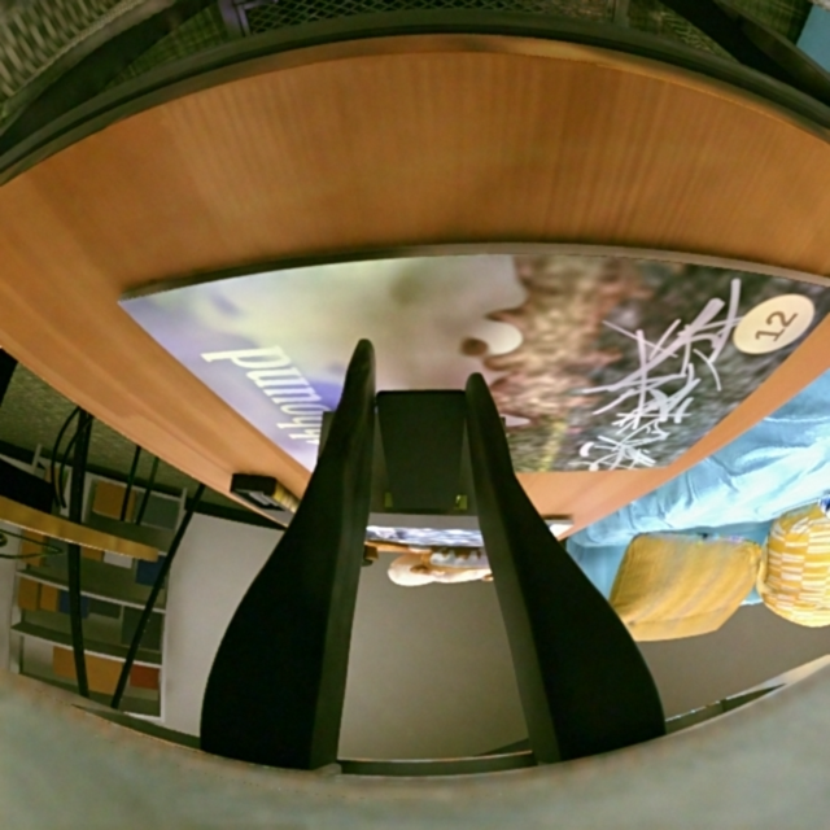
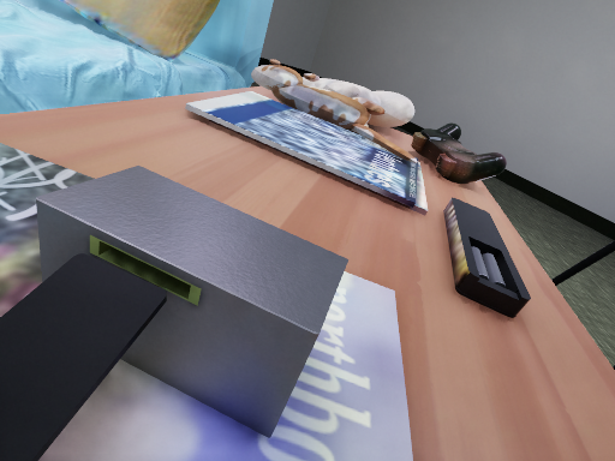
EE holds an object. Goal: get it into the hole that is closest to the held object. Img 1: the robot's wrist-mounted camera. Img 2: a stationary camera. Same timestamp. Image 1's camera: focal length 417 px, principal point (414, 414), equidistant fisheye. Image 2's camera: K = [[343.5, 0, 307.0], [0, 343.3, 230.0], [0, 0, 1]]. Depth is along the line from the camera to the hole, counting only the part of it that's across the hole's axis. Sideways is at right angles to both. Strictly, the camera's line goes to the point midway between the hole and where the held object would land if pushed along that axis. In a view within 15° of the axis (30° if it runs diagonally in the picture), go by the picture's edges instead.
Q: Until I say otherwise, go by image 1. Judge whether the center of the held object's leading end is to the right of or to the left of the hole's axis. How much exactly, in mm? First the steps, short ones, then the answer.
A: Leading end at (425, 506), hole at (426, 501)
Gap along the axis ≈ 7.3 mm
Pushed straight in, it lands at (424, 509)
Its miss has a component of 1.2 px left
Scale that way ≈ 2.35 px/mm
Offset = 1.2 / 2.35 = 0.5 mm
Answer: 0.5 mm left
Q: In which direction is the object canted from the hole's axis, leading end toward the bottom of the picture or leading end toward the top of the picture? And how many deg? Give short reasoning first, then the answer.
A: Leading end at (425, 506)
50 mm back along its center line: (422, 429)
If it were straight, that would be at (427, 472)
The difference has a component of 44.5 px toward the top of the picture
At about 3.12 px/mm, that's 44.5 / 3.12 = 14.3 mm
Its tail end leans asin(14.3 / 50) = 17° that way, so its leading end points toward the bottom of the picture
Answer: 17 degrees down
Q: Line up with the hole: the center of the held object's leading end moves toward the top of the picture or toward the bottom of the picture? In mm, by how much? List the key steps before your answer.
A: Leading end at (425, 506), hole at (426, 501)
Gap along the axis ≈ 7.3 mm
Pushed straight in, it lands at (424, 509)
Its miss has a component of 8.8 px toward the bottom of the picture
Scale that way ≈ 2.28 px/mm
Offset = 8.8 / 2.28 = 3.9 mm
Answer: 3.9 mm up
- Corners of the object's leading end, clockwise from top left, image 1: (394, 504), (456, 503), (456, 508), (393, 508)
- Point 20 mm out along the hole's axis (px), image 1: (426, 490)
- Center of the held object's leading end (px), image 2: (124, 272)
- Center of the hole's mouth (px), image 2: (143, 269)
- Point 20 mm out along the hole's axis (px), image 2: (78, 314)
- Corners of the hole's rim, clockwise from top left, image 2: (99, 240), (190, 285), (188, 299), (98, 255)
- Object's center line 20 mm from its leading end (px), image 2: (56, 342)
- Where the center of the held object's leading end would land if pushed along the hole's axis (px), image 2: (145, 259)
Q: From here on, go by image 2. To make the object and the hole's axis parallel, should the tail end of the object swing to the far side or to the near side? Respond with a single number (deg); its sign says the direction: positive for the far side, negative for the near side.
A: -12
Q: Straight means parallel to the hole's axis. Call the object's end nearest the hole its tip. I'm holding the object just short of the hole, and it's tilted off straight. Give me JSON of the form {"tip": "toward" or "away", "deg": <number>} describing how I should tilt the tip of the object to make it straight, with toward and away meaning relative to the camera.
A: {"tip": "away", "deg": 12}
